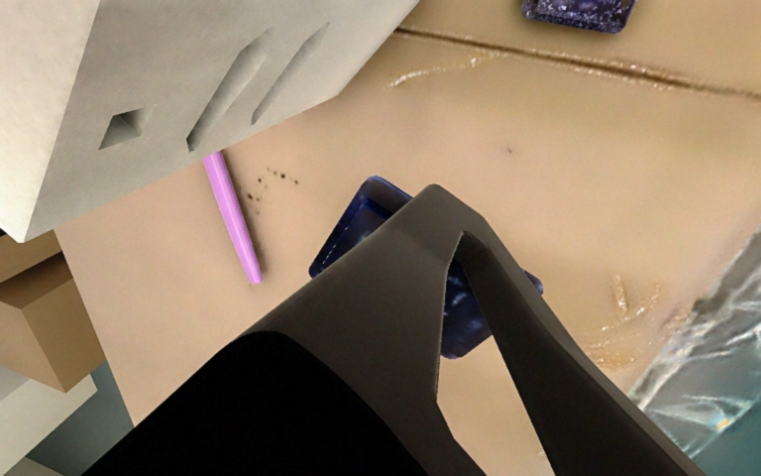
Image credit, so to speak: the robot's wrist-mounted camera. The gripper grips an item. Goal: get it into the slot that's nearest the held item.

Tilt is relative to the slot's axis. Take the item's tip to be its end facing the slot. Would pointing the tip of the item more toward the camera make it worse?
No

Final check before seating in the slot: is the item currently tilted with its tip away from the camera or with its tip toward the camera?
It is tilted with its tip 4° away from the camera.

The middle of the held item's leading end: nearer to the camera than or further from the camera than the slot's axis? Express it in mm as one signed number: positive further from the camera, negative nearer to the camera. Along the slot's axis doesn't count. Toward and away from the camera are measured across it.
-0.3

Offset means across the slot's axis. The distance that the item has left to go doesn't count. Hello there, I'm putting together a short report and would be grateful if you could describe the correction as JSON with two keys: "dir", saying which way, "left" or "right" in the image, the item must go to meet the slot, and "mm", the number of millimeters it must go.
{"dir": "right", "mm": 2.7}

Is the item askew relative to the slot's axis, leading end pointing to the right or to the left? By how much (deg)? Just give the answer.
Left, 15°

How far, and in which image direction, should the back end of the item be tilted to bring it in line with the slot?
15° to the left
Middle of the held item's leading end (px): (334, 228)
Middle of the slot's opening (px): (226, 96)
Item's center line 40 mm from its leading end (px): (482, 319)
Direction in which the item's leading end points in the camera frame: [-0.84, -0.53, -0.13]
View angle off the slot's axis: 72°

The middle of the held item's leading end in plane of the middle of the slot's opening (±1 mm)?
No
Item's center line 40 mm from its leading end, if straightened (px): (451, 350)
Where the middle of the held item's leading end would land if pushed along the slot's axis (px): (216, 105)
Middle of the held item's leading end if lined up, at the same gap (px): (343, 219)
